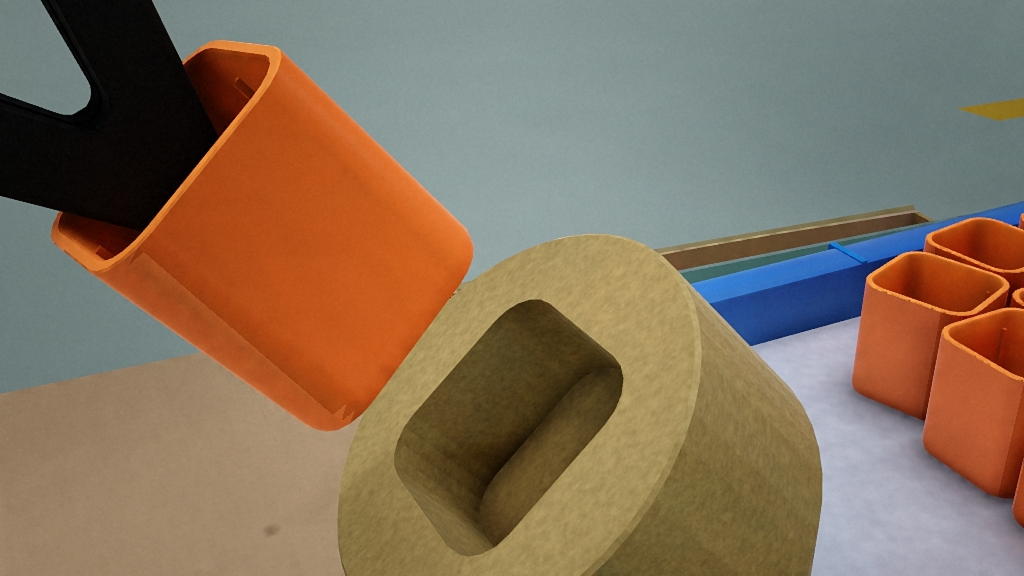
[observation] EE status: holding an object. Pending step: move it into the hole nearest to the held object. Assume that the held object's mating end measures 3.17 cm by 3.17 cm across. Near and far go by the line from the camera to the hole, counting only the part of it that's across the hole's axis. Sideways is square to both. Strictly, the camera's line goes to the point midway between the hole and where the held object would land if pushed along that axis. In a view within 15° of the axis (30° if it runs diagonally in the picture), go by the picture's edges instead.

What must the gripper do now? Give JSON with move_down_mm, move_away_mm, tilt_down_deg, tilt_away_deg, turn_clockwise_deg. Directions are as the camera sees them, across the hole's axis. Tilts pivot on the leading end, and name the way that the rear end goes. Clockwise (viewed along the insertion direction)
{"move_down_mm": -0.3, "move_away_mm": 0.6, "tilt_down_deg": 1, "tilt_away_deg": -1, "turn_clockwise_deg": 11}
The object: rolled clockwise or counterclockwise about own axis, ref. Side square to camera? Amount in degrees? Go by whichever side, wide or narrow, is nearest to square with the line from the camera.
6 deg counterclockwise
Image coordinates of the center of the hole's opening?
[501, 419]
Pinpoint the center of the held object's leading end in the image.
[364, 315]
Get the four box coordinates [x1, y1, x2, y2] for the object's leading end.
[248, 205, 496, 451]
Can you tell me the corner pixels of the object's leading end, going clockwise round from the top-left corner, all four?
[382, 205], [496, 244], [343, 451], [248, 379]
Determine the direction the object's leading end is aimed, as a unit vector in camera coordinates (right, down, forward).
[0.61, 0.57, 0.55]
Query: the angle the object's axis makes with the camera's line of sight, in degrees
61
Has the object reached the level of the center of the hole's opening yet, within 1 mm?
No
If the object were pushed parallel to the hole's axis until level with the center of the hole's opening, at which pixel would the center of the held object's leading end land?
[501, 422]
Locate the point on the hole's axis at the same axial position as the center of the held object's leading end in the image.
[364, 312]
